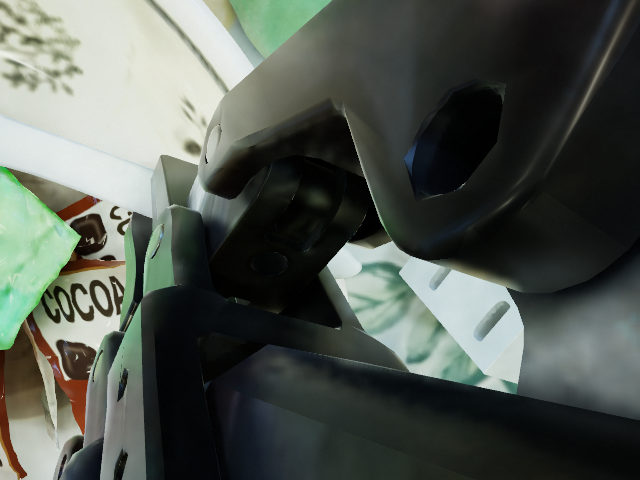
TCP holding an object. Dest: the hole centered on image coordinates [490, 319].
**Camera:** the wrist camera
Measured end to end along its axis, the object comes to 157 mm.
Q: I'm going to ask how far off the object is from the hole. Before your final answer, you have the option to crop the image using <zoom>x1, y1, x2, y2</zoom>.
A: <zoom>320, 160, 620, 460</zoom>
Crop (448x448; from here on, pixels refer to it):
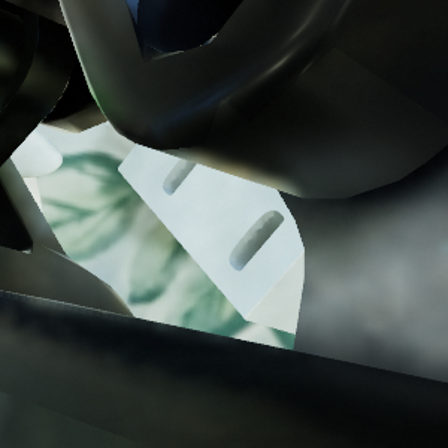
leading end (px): (60, 163)
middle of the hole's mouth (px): (254, 238)
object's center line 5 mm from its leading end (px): (36, 155)
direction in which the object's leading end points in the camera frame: [0.88, 0.32, 0.35]
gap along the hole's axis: 48.4 mm
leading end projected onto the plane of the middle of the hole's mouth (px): (219, 226)

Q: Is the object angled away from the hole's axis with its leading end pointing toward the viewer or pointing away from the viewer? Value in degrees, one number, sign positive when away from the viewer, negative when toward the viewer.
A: -15

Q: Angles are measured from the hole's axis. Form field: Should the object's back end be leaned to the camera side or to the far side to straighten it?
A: The back end should be leaned 15° to the camera side.

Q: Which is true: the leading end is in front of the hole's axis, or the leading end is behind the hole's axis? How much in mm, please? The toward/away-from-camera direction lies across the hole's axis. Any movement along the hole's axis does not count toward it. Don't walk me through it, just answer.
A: behind, 9.2 mm

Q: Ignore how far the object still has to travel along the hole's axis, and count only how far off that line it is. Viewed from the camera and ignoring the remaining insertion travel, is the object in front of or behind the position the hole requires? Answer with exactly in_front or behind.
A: behind
